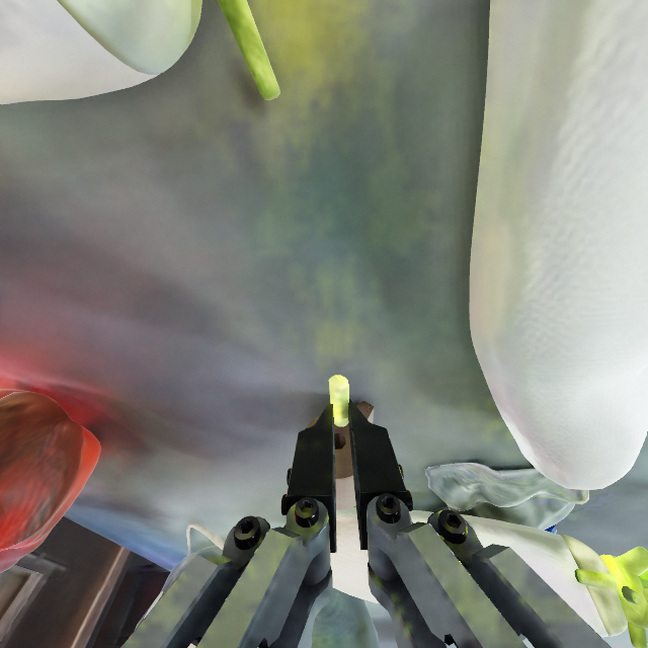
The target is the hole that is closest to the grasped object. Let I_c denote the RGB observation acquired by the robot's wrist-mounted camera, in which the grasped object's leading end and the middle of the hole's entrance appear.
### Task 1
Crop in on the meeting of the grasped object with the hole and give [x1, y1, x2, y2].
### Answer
[270, 380, 410, 520]
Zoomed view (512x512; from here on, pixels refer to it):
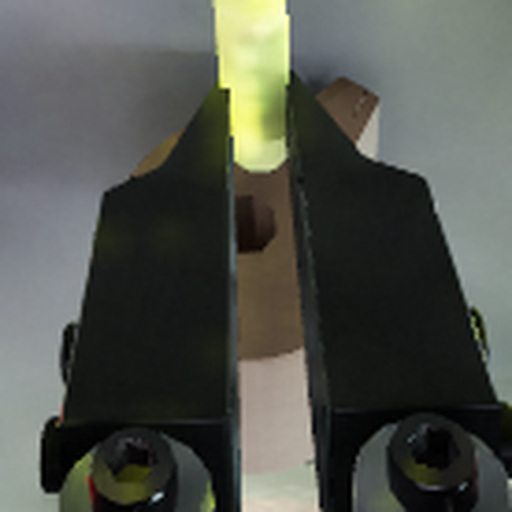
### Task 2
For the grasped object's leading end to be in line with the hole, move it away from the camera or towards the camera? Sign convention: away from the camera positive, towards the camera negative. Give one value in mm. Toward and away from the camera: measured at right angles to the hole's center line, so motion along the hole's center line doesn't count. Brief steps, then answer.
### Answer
Leading end at (259, 151), hole at (244, 223)
Gap along the axis ≈ 26.6 mm
Pushed straight in, it lands at (263, 257)
Its miss has a component of 34.1 px towards the camera
Scale that way ≈ 6.16 px/mm
Offset = 34.1 / 6.16 = 5.5 mm
Answer: 5.5
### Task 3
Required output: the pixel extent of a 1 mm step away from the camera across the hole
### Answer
6.0
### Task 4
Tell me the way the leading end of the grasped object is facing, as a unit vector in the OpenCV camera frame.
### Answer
[0.07, 0.82, 0.57]
